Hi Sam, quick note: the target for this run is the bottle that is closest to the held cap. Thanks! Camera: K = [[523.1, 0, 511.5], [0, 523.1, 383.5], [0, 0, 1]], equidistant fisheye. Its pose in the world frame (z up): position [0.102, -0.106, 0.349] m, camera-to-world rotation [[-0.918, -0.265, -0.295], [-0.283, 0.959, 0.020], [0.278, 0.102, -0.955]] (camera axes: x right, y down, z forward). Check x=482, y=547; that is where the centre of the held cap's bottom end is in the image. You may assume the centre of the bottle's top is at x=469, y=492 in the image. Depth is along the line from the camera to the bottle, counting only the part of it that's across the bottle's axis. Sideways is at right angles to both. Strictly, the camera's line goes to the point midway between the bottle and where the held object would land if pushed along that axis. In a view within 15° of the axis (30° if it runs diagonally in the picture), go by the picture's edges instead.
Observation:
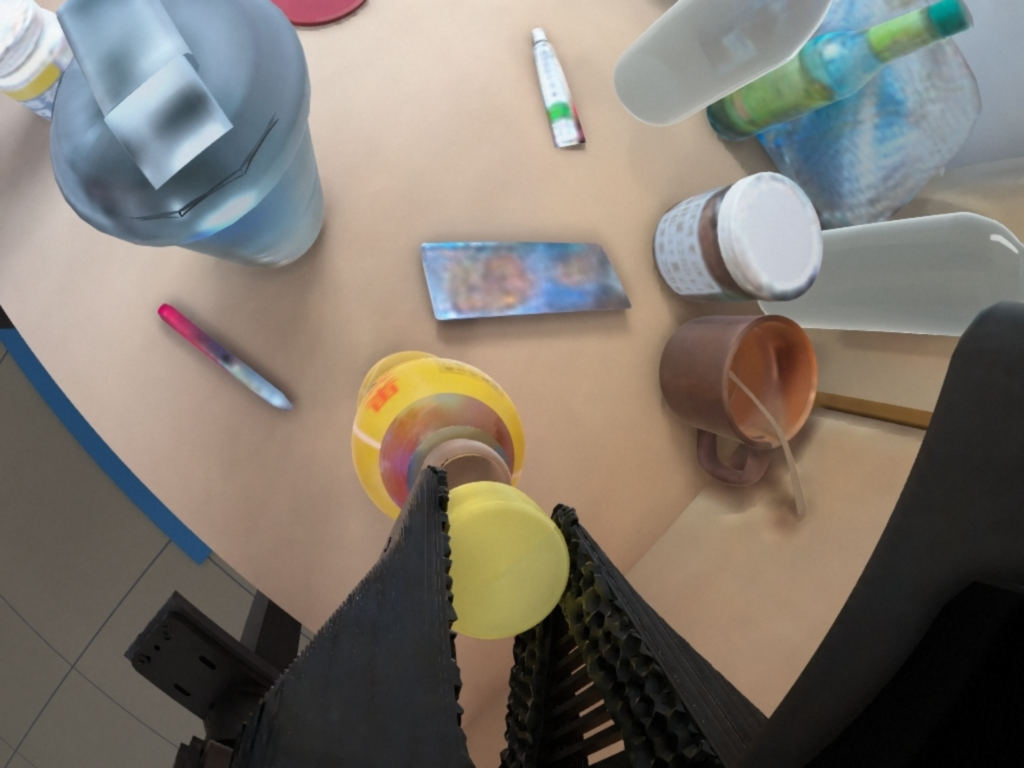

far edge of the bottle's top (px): x=490, y=526
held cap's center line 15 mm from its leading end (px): x=496, y=571
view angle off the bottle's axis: 21°

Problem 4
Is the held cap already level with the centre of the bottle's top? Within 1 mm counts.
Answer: no
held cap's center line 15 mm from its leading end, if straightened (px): x=499, y=577
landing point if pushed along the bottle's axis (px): x=454, y=499

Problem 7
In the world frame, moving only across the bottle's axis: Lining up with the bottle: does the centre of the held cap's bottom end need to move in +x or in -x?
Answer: -x

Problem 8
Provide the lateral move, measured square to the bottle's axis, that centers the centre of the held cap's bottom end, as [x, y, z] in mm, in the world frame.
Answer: [-3.6, -2.9, 0.0]

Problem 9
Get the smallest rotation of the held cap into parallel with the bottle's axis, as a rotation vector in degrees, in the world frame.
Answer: [-4, -4, 0]

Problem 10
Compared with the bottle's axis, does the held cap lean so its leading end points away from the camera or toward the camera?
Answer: away
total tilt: 5°
